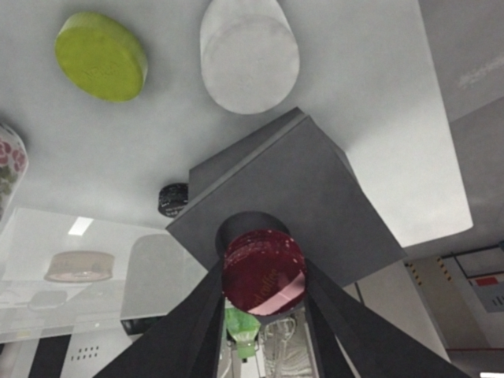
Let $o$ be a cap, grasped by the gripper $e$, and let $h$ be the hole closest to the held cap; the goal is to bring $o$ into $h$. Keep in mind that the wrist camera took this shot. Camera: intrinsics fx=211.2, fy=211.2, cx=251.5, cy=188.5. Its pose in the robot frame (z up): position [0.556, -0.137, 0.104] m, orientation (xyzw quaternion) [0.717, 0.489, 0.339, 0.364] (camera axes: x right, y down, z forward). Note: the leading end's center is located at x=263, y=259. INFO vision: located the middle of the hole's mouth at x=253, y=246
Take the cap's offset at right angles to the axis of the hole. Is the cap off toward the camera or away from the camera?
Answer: toward the camera

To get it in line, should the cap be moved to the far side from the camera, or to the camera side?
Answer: To the far side from the camera, 1.1 mm.

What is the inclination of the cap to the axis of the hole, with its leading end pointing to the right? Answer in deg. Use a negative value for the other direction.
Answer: -5.4

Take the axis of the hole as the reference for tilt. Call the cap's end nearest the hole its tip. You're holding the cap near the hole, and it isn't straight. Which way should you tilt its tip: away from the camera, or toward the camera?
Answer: away

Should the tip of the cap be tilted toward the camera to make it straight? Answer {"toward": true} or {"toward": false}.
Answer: {"toward": false}

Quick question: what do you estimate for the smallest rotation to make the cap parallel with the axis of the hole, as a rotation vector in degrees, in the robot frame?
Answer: [3, -4, 3]

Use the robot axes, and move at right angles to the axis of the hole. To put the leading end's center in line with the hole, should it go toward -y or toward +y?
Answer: -y

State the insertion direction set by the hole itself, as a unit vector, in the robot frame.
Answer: [0.66, 0.00, -0.75]

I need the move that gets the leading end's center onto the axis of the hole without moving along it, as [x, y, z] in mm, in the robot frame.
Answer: [-1.0, -5.9, -0.8]

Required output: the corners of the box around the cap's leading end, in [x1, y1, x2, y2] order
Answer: [225, 227, 301, 287]

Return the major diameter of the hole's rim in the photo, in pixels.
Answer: 79

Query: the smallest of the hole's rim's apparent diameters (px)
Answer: 66

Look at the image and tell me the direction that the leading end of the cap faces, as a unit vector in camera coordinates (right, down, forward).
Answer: [0.01, -0.39, 0.92]

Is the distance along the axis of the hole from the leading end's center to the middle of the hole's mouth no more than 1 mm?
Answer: no

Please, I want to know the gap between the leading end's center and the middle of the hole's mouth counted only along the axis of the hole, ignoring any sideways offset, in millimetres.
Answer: 11.4

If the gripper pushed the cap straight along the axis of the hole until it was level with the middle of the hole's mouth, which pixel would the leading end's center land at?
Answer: x=264, y=245

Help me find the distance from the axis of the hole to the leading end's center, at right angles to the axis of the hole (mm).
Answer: 6.0
